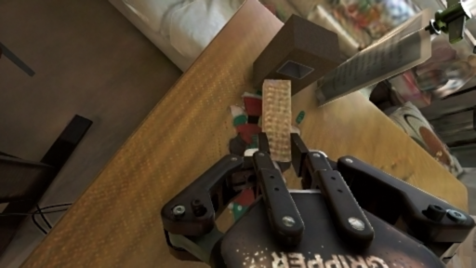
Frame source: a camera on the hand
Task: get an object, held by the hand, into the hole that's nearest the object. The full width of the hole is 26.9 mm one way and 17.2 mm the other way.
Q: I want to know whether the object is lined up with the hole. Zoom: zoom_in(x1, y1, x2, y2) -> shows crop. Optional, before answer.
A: zoom_in(190, 50, 330, 190)
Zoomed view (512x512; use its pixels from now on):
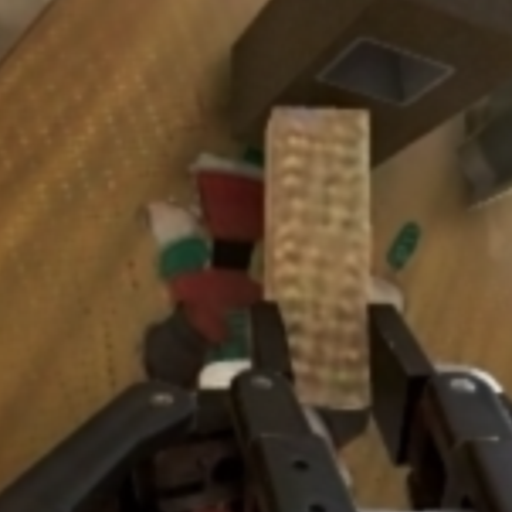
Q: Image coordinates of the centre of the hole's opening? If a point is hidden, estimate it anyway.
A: [384, 74]
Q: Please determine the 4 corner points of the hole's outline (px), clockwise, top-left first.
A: [320, 78], [362, 39], [451, 69], [403, 104]
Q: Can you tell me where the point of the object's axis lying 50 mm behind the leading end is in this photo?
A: [315, 306]
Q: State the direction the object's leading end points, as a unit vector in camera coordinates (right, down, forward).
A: [0.03, -0.98, 0.17]
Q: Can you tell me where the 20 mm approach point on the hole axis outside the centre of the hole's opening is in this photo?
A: [388, 145]
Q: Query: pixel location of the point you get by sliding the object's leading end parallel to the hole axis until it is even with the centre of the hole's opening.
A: [314, 96]
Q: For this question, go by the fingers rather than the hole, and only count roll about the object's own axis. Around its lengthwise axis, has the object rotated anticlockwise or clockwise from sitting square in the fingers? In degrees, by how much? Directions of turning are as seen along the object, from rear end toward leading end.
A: Clockwise, 1°
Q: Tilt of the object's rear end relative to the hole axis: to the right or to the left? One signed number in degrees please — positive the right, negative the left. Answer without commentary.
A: -1
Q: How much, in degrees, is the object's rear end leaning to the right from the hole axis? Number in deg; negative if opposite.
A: -1
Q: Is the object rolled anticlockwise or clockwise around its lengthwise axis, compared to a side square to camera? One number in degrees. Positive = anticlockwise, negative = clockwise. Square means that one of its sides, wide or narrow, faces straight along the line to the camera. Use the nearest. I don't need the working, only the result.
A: -11
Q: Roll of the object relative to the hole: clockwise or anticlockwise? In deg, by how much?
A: Anticlockwise, 23°
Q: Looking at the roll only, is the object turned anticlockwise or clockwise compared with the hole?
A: Anticlockwise
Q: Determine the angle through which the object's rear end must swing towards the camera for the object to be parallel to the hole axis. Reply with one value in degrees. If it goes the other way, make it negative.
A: 6
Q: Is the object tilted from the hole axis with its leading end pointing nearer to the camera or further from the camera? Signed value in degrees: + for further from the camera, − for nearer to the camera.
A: -6
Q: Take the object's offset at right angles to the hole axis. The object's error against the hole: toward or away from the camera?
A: Away
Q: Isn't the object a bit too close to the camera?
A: No
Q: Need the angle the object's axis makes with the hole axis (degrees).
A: 6°
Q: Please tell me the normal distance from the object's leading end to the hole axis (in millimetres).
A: 18.9 mm
